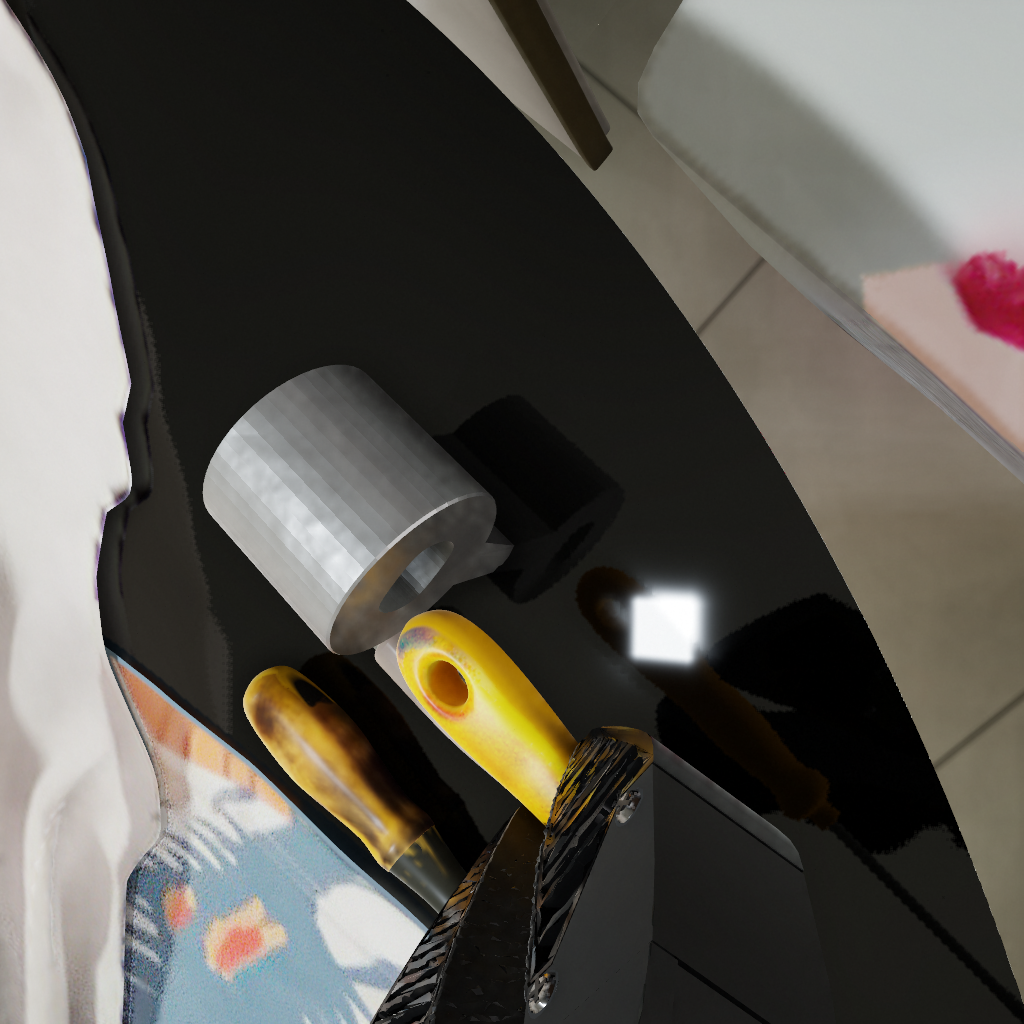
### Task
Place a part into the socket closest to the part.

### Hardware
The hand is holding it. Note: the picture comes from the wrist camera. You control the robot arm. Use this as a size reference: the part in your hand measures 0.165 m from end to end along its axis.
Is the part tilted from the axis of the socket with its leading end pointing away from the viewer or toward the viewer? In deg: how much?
1° toward
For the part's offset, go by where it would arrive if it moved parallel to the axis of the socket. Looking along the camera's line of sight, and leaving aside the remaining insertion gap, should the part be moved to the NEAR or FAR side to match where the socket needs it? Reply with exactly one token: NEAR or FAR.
FAR
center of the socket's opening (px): (416,577)
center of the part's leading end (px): (409,620)
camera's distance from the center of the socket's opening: 19.8 cm
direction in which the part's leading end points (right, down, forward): [-0.68, -0.68, 0.29]
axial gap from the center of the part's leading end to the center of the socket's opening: 7 mm
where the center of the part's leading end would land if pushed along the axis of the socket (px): (388,597)
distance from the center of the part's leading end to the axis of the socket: 8 mm
